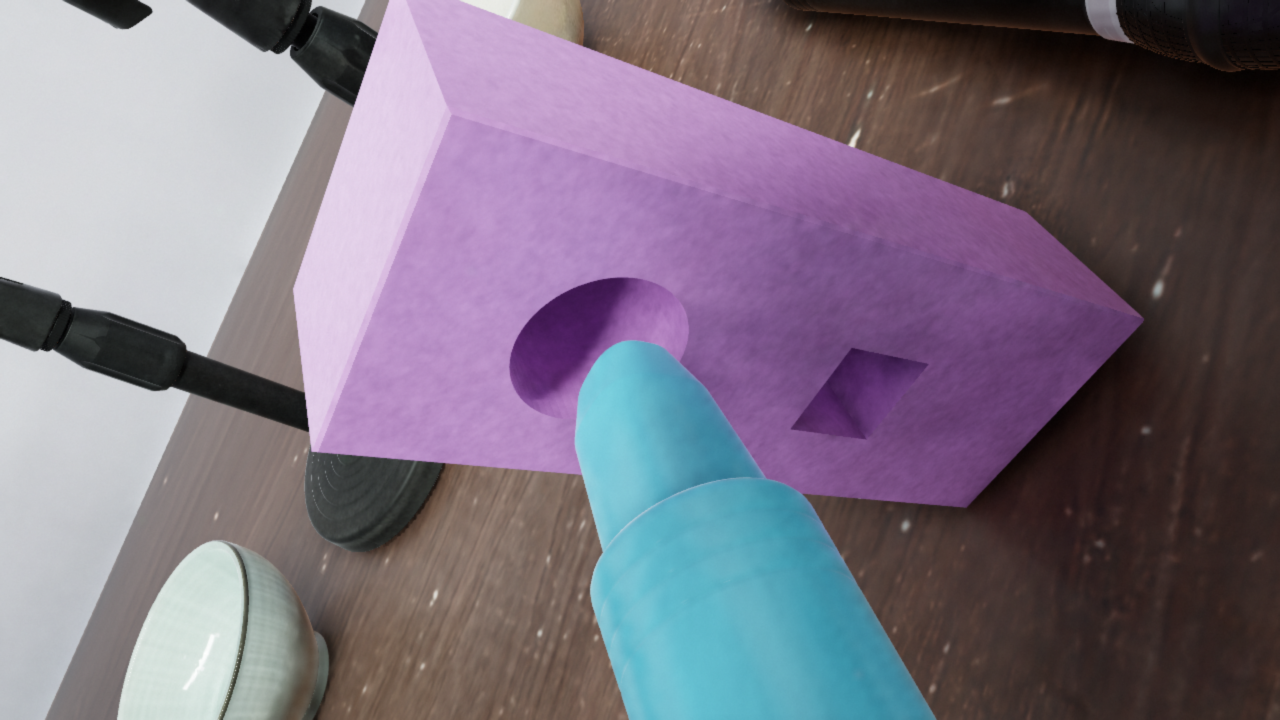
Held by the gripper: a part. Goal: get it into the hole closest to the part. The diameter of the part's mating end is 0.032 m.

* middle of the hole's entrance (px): (601, 352)
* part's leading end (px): (623, 377)
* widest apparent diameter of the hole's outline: 187 px
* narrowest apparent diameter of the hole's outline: 131 px
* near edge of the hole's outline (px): (571, 288)
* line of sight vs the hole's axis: 45.8 deg
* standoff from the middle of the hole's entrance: 0.0130 m
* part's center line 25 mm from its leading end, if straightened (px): (677, 495)
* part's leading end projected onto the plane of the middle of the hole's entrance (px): (599, 325)
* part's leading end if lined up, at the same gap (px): (624, 404)

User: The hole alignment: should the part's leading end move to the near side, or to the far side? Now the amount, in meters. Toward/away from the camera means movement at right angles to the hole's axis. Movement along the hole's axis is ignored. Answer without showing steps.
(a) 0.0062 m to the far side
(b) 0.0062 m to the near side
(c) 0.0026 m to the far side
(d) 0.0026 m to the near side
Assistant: a

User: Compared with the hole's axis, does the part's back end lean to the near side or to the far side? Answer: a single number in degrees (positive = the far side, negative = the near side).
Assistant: -0.8

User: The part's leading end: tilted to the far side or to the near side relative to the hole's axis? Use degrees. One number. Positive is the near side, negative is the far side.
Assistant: -0.8

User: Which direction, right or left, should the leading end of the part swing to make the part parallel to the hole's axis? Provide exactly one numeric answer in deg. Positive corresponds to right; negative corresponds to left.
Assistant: -0.8

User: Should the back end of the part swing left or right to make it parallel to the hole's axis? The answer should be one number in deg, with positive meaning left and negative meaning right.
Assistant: -0.8
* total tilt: 1.1 deg
